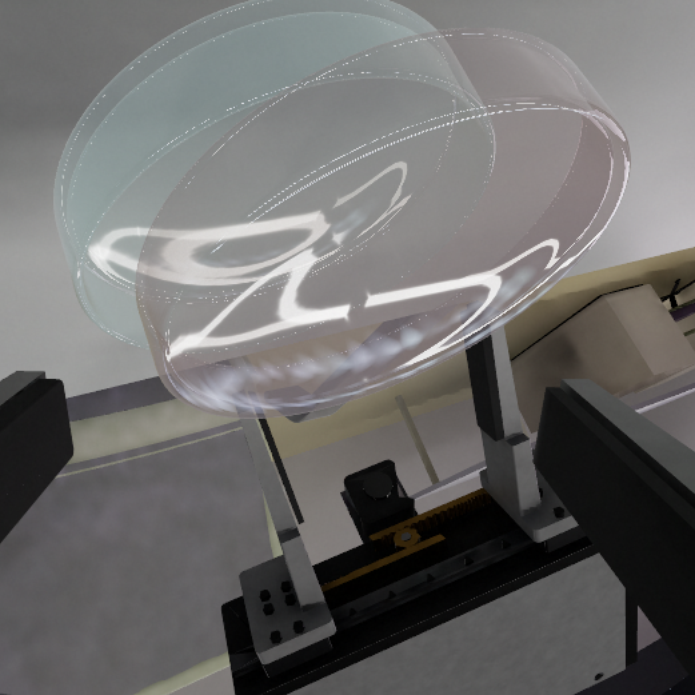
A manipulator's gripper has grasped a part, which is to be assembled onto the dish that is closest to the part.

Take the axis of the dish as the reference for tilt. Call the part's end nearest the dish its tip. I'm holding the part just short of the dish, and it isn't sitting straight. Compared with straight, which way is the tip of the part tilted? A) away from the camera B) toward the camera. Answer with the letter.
A

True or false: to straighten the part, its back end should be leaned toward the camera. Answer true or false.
false

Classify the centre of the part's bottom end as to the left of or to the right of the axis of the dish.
right

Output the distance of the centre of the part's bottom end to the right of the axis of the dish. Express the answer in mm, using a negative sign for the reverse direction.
15
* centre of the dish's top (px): (296, 254)
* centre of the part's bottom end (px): (365, 251)
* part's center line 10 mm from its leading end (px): (383, 286)
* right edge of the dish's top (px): (498, 159)
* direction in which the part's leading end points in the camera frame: [-0.36, -0.87, 0.35]
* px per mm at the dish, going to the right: 4.3
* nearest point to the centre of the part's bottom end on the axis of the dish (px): (305, 273)
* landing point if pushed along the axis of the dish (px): (357, 232)
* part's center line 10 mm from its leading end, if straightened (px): (382, 288)
